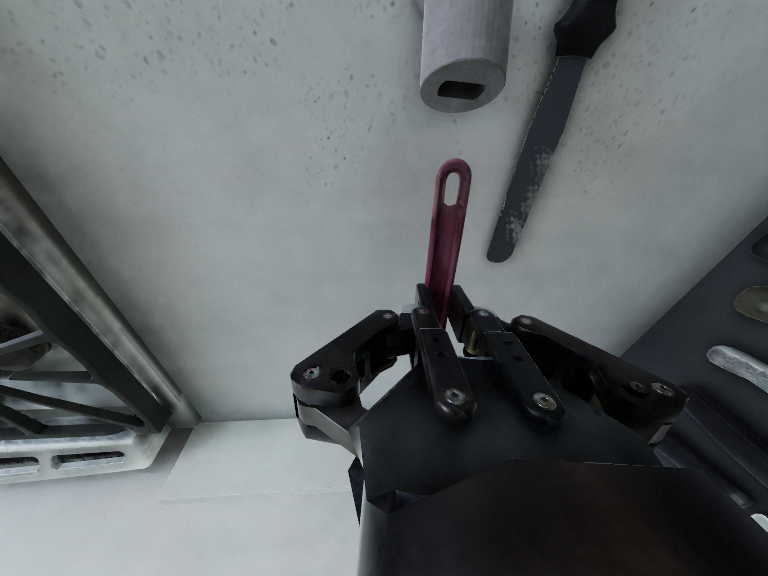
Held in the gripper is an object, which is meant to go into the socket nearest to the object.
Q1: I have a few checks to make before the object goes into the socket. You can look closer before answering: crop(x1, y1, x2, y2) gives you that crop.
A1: crop(340, 0, 590, 250)
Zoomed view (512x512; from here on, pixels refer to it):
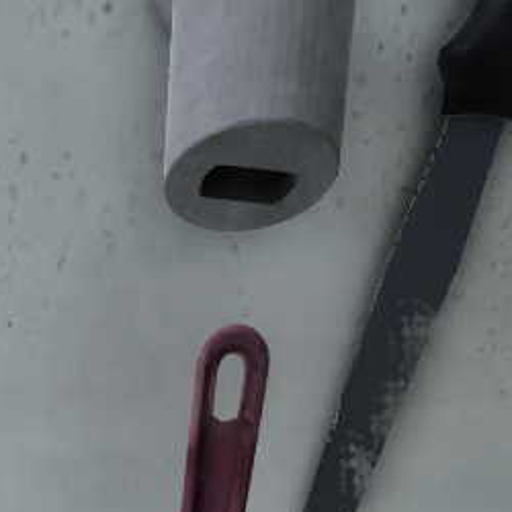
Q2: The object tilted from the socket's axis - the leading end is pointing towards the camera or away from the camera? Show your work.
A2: If it were straight, the object would be seen about 70° from end-on
It's seen about 85° from end-on
Its back end leans 85 - 70 = 15° away from the camera, so its leading end points towards the camera
Answer: towards
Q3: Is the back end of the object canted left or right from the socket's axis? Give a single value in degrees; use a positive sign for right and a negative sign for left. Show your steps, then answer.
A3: Leading end at x=237, y=323
30 mm back along its center line: x=222, y=441
If it were straight, that would be at x=228, y=440
The difference has a component of 6.1 px left
At about 3.69 px/mm, that's 6.1 / 3.69 = 1.7 mm
Its back end leans asin(1.7 / 30) = 3° that way, so its leading end points right
Answer: -3
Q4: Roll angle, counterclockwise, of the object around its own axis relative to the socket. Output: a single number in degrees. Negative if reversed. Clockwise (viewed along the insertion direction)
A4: 13
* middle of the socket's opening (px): x=247, y=185
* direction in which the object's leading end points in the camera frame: [0.03, -0.92, -0.38]
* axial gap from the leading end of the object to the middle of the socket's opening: 33.3 mm
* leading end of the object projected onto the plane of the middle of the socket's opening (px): x=247, y=185
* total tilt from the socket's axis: 15°
